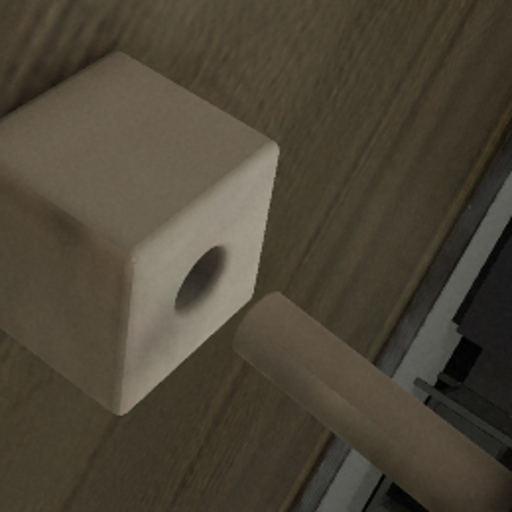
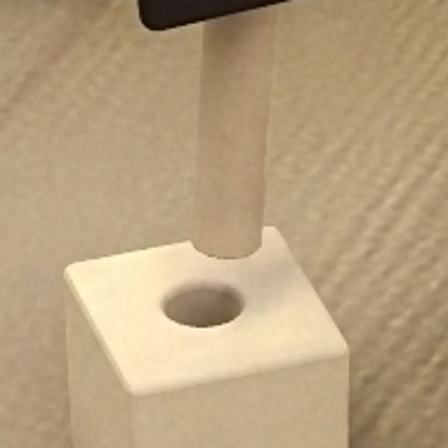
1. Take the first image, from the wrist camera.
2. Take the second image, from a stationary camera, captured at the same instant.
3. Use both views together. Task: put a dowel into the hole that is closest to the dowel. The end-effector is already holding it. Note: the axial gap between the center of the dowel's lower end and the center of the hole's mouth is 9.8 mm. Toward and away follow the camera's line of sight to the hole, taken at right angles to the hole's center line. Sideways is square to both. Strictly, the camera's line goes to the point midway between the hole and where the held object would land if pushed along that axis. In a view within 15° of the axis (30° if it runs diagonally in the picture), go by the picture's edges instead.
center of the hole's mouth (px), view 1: (203, 282)
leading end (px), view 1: (255, 320)
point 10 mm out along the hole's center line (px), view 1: (265, 324)
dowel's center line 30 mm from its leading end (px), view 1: (457, 481)
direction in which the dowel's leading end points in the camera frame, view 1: [-0.73, -0.52, 0.44]
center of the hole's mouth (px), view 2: (202, 301)
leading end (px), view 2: (225, 242)
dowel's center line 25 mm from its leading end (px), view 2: (238, 61)
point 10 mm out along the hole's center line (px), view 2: (201, 233)
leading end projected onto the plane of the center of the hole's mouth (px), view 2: (227, 308)
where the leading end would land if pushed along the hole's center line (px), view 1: (193, 278)
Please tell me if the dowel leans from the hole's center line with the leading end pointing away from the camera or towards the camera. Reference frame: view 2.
towards
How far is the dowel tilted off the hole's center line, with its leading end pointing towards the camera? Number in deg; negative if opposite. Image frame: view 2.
2
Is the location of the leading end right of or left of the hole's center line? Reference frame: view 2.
right
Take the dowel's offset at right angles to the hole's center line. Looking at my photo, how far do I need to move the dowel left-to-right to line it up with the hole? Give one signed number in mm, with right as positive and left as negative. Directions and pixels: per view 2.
-3 mm
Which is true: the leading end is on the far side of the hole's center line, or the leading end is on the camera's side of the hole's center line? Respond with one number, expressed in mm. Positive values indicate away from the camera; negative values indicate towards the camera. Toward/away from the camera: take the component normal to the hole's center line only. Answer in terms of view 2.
-2
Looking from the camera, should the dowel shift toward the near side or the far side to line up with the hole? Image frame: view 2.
Far side
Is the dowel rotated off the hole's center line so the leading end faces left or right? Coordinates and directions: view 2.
left
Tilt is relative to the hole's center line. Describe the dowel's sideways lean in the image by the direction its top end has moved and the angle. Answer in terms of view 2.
Right, 4°
